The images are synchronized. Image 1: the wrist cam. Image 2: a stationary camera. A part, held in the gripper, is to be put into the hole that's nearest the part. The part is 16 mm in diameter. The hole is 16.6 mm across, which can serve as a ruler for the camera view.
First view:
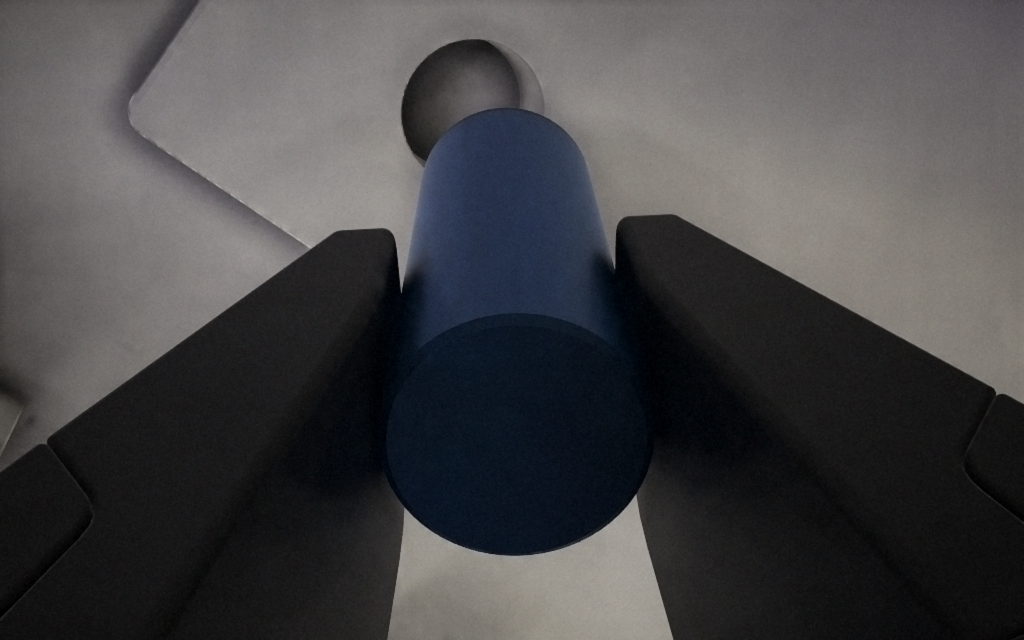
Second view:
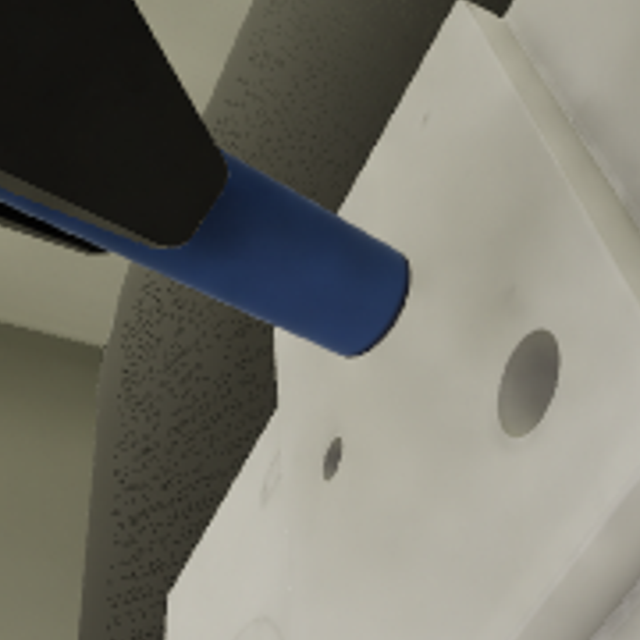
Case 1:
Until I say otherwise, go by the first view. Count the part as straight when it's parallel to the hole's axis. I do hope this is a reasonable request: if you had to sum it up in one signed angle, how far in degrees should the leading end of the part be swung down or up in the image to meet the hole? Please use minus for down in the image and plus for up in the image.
-6.9°

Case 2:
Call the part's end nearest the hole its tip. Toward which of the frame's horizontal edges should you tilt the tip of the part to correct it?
Toward the bottom edge

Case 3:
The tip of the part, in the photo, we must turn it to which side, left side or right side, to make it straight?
left

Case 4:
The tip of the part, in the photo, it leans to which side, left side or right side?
right

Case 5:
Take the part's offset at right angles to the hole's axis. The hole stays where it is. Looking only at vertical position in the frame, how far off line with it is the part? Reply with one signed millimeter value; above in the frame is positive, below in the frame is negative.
-4 mm

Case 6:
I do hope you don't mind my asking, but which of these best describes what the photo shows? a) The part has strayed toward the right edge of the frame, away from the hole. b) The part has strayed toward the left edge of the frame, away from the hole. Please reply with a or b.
b

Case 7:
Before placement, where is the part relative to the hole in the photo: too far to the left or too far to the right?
It's too far to the left.
